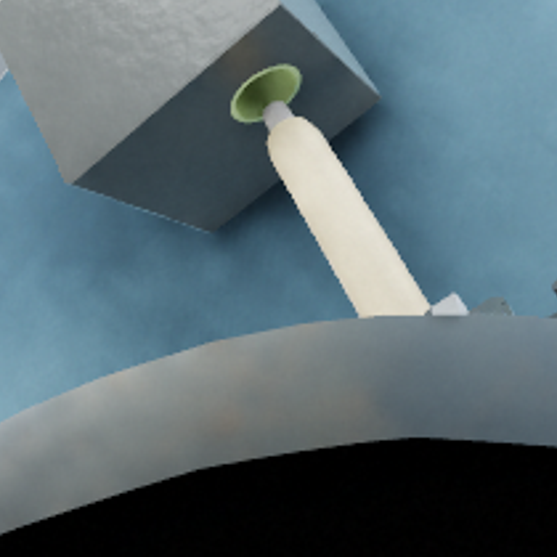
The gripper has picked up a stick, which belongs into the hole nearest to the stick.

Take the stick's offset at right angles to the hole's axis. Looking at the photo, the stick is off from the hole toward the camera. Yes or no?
No
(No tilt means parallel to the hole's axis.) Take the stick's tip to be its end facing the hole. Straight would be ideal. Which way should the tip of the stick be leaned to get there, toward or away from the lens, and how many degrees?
Toward the lens, 5°
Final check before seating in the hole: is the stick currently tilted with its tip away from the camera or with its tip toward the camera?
It is tilted with its tip 5° away from the camera.
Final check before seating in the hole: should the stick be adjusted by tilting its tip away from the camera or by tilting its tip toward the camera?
It should be adjusted by tilting its tip 5° toward the camera.
